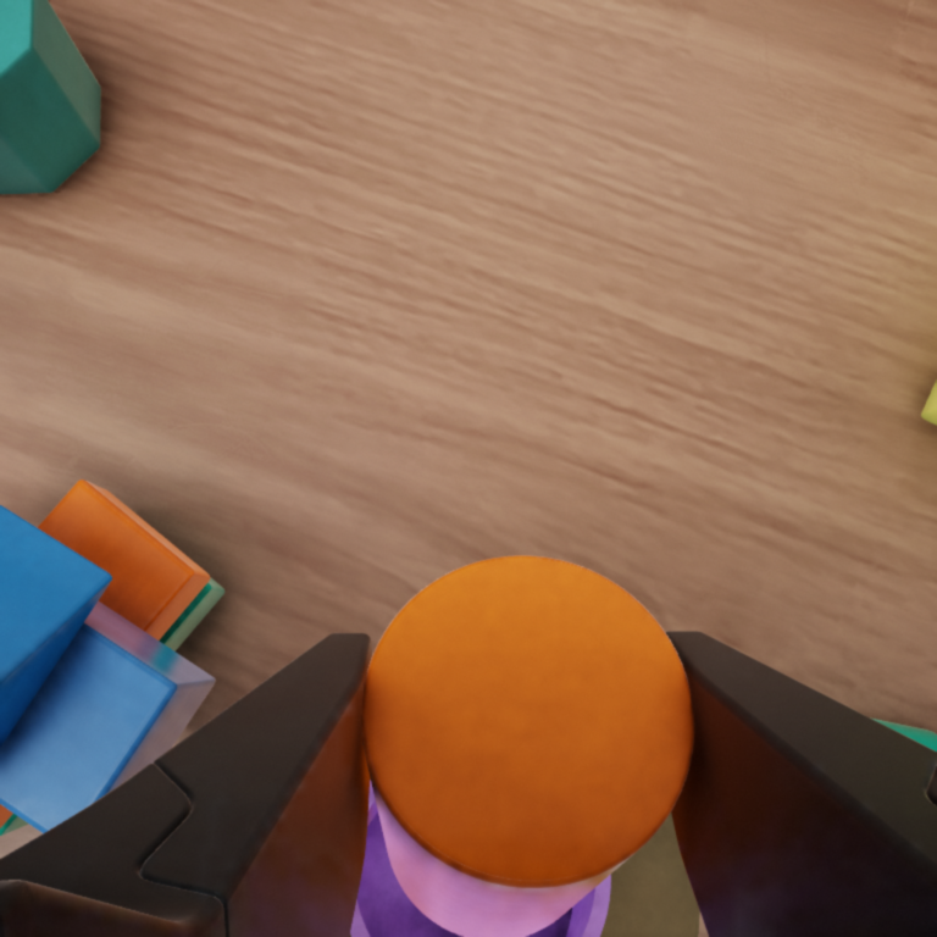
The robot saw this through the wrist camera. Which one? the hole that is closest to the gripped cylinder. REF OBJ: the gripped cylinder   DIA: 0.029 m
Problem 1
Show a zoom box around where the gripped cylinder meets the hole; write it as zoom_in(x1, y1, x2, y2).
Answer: zoom_in(270, 507, 700, 937)
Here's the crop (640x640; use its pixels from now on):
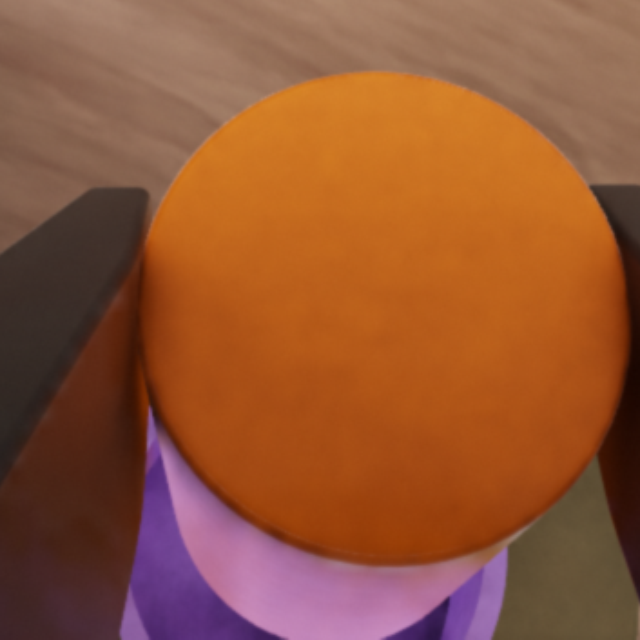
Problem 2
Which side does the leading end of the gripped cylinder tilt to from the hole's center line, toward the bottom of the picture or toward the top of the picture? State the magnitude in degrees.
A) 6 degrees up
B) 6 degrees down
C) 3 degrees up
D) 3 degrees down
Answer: C
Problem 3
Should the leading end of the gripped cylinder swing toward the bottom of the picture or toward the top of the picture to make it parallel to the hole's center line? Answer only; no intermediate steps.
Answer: Down
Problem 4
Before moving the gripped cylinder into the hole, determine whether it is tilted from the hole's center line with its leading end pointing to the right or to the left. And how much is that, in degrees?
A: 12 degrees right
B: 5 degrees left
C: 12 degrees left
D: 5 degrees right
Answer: D
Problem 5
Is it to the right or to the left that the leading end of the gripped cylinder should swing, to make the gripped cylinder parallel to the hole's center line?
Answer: Left
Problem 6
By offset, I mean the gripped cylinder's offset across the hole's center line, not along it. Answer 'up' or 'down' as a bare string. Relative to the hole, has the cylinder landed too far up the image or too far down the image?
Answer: up
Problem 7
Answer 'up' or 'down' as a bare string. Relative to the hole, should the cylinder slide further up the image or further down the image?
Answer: down
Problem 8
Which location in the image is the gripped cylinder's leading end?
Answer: (331, 473)
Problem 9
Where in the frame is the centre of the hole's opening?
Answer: (307, 536)
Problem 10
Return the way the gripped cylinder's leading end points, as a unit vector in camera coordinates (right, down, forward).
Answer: [-0.03, 0.46, 0.89]
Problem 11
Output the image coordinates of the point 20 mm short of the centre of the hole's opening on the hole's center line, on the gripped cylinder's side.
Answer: (339, 490)
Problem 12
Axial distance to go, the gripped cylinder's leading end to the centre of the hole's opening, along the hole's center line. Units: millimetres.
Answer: Can't tell exactly from nearly end-on: about 0 to 12 mm. A side view would help.
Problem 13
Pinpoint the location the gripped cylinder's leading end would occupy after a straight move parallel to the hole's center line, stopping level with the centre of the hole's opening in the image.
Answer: (322, 486)
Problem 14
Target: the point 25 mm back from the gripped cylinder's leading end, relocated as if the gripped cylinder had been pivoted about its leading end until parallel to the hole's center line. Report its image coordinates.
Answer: (377, 402)
